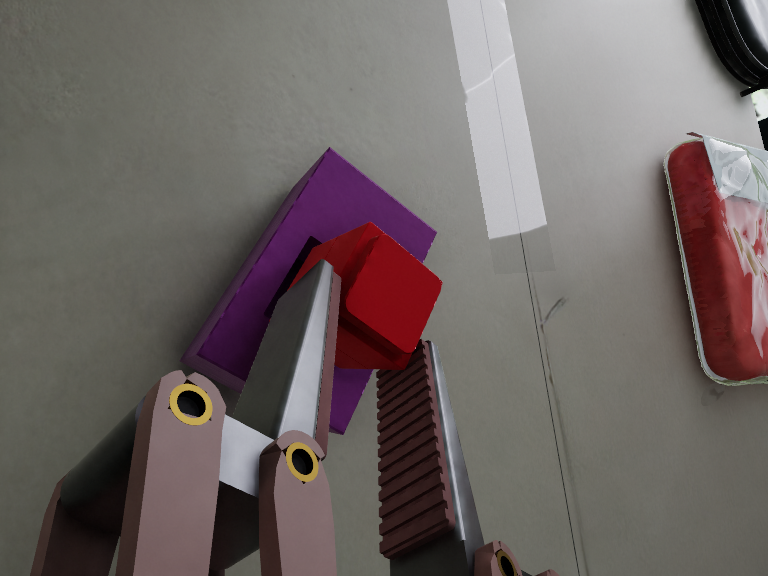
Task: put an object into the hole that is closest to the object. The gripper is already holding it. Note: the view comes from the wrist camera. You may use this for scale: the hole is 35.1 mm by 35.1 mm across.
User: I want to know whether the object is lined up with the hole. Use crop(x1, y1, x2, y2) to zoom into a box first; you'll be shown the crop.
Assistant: crop(140, 160, 400, 420)
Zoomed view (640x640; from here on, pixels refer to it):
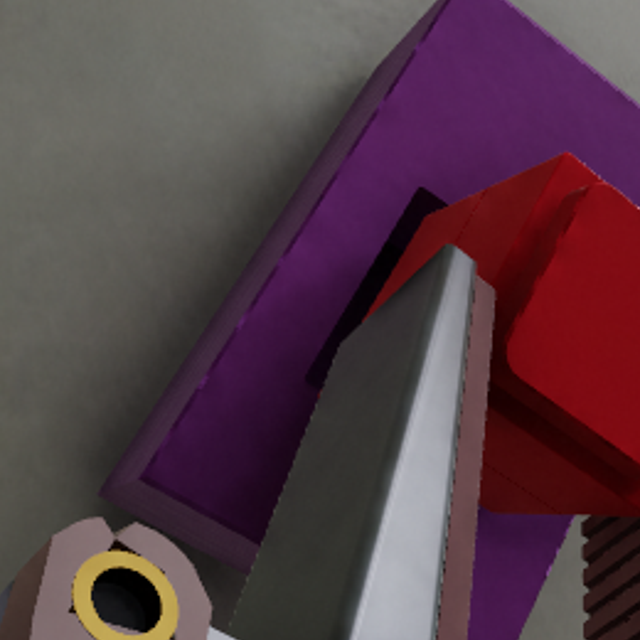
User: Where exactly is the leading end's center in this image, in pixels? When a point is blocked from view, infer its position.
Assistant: (460, 364)
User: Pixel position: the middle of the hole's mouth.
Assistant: (461, 342)
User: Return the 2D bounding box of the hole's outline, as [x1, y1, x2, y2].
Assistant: [302, 184, 598, 503]
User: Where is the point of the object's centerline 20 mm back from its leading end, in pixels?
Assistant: (530, 350)
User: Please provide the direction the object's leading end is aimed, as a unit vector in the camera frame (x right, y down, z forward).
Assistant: [-0.56, 0.13, 0.82]
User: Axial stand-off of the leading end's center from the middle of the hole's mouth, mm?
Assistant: 5 mm
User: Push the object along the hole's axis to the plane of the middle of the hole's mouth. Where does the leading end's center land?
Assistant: (448, 369)
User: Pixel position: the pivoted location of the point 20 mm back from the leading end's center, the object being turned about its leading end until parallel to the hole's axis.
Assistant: (520, 343)
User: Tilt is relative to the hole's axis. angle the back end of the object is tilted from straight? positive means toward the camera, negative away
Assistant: -3.2°
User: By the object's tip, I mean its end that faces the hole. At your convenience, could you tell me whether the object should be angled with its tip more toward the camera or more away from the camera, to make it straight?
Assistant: Away
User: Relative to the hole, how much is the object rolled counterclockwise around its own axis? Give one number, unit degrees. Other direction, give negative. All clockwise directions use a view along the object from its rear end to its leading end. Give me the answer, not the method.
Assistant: -0.4
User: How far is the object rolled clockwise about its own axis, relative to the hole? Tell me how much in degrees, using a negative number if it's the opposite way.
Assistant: 0.4
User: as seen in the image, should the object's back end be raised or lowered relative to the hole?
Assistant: it should be raised.
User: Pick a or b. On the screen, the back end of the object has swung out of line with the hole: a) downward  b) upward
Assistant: a
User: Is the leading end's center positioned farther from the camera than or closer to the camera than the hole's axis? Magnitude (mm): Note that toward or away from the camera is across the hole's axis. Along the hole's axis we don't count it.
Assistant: 4 mm closer
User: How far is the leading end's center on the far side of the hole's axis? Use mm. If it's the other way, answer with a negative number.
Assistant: -4
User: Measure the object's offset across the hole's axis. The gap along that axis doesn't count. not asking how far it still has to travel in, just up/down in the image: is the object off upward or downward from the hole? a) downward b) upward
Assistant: a
